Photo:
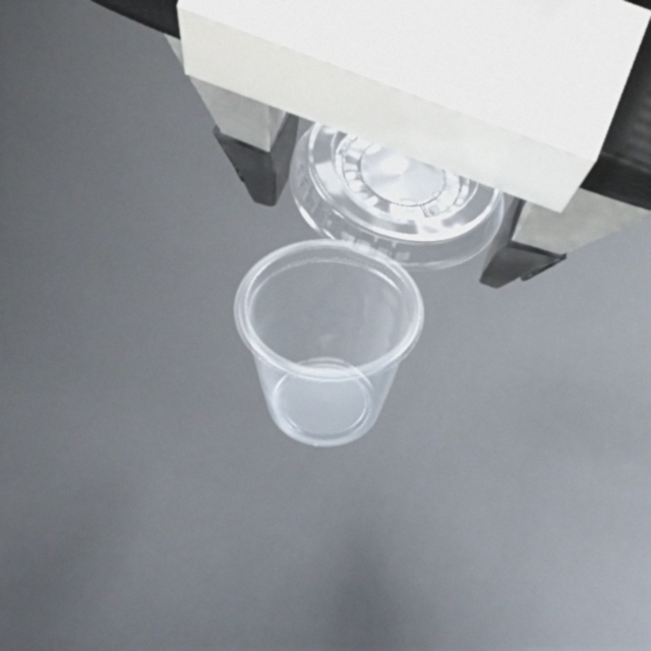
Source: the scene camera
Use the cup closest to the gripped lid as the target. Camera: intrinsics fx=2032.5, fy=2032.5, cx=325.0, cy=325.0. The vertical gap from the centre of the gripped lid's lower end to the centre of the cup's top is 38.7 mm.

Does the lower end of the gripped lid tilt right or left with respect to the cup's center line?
Left
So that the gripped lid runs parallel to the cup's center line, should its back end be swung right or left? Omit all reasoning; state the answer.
Left
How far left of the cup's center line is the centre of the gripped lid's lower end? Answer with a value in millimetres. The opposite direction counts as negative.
-13
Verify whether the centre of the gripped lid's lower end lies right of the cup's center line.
Yes
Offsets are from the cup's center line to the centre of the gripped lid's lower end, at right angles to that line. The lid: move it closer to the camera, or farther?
Closer
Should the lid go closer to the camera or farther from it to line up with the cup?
Closer
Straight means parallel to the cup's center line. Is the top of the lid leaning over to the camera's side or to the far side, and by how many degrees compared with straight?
To the camera's side, 2 degrees.
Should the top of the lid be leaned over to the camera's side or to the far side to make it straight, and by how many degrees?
To the far side, 2 degrees.
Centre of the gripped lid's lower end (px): [397, 186]
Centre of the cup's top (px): [329, 306]
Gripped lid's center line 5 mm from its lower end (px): [402, 171]
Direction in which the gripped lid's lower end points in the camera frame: [-0.19, 0.61, 0.77]
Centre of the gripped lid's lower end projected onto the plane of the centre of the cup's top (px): [386, 307]
